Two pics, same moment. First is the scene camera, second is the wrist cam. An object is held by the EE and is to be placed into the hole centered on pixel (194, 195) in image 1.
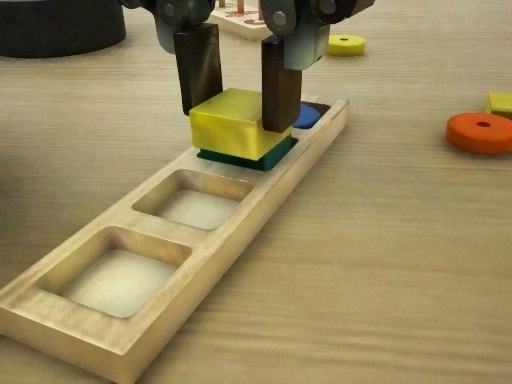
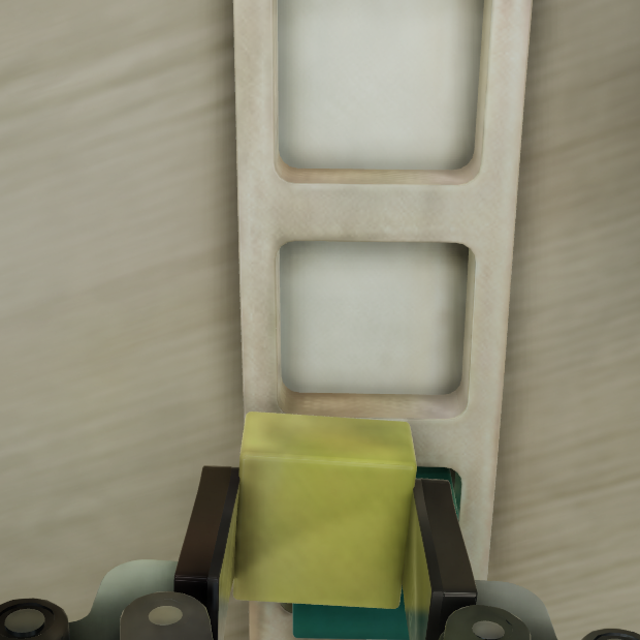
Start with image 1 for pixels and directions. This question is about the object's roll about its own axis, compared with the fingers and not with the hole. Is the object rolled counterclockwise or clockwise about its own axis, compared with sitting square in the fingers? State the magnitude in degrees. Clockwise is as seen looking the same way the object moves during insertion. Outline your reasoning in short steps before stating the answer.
Across its leading end, its midline runs from (212, 133) to (276, 146)
Square in the fingers, that would run from (212, 134) to (276, 146)
So it's rolled about 0°
Final answer: 0°
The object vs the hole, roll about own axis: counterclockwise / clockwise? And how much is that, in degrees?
Clockwise, 4°
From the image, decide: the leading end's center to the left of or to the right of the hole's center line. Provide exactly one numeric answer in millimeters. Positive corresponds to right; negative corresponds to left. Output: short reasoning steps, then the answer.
Leading end at (243, 140), hole at (194, 195)
Gap along the axis ≈ 16.1 mm
Pushed straight in, it lands at (244, 172)
Its miss has a component of 51.1 px right
Scale that way ≈ 2.32 px/mm
Offset = 51.1 / 2.32 = 22.0 mm
Final answer: 22.0
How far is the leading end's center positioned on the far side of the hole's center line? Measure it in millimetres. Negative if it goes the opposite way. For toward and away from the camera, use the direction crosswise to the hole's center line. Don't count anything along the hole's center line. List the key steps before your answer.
Image 1: leading end at (243, 140), hole at (194, 195)
Image 2: leading end at (322, 485), hole at (373, 333)
Let g be the gap along the axis, d the offset away from image 1's camera, and s the offset to the right in image 1
s ≈ 22.0 mm
In image 1 it looks 21.9 mm out along the axis: 0.86 g + 0.5 d - 0.03 s = 21.9
In image 2 it looks 29.3 mm out along the axis: 0.4 g + 0.83 d + 0.39 s = 29.3
Solving: g = 16.3 mm, d = 17.1 mm
Final answer: 17.1
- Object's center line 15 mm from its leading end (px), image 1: (241, 107)
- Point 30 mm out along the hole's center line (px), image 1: (188, 128)
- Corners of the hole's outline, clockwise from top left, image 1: (126, 208), (180, 166), (258, 183), (213, 231)
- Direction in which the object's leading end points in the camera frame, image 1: [0.04, 0.87, 0.49]
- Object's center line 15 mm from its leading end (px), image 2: (322, 529)
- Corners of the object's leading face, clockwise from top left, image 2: (246, 408), (410, 419), (393, 558), (238, 548)
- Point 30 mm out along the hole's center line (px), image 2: (379, 401)
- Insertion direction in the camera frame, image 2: [0.01, -0.37, 0.93]
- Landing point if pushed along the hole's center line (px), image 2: (323, 445)
